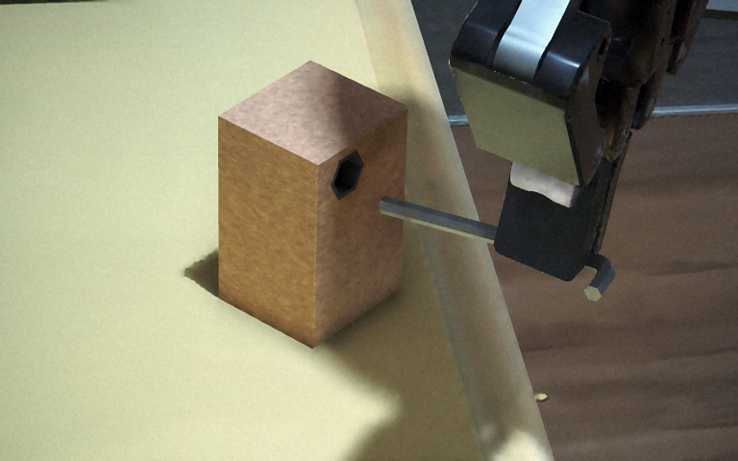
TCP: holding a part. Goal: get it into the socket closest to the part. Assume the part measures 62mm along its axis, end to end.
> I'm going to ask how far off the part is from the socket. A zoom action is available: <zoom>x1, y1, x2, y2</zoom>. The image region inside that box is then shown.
<zoom>290, 90, 530, 330</zoom>
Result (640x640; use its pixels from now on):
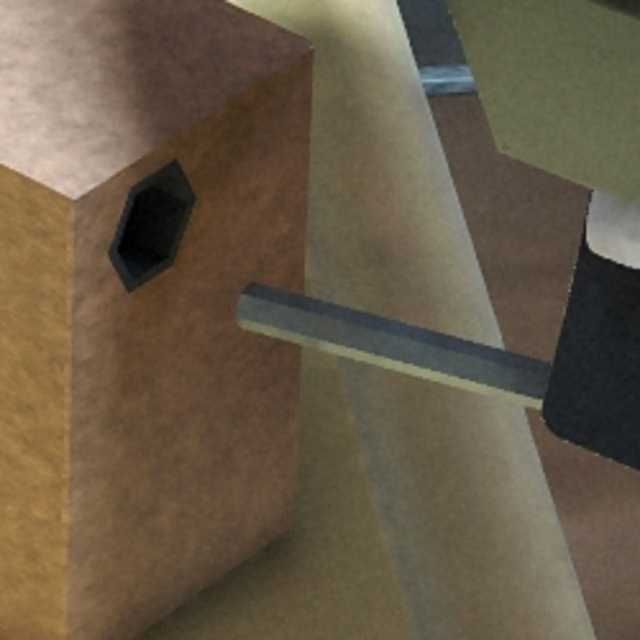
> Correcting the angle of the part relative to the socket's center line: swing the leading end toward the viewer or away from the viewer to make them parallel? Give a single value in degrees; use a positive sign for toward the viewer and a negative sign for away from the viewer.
-10
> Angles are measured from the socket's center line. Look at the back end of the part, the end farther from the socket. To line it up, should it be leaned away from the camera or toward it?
Toward it
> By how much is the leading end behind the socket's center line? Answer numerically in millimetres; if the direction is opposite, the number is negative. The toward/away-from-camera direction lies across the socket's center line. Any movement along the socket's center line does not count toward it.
3.3
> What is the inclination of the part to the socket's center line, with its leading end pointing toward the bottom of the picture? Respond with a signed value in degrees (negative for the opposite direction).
10
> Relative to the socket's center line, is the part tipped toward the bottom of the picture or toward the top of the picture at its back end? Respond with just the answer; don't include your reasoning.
up
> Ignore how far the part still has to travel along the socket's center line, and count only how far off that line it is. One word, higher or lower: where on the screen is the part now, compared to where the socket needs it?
lower
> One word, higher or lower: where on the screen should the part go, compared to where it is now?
higher
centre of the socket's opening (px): (152, 226)
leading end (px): (245, 304)
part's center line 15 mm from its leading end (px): (394, 345)
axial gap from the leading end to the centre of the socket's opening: 10.7 mm
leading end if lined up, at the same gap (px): (241, 270)
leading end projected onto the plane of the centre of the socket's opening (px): (156, 260)
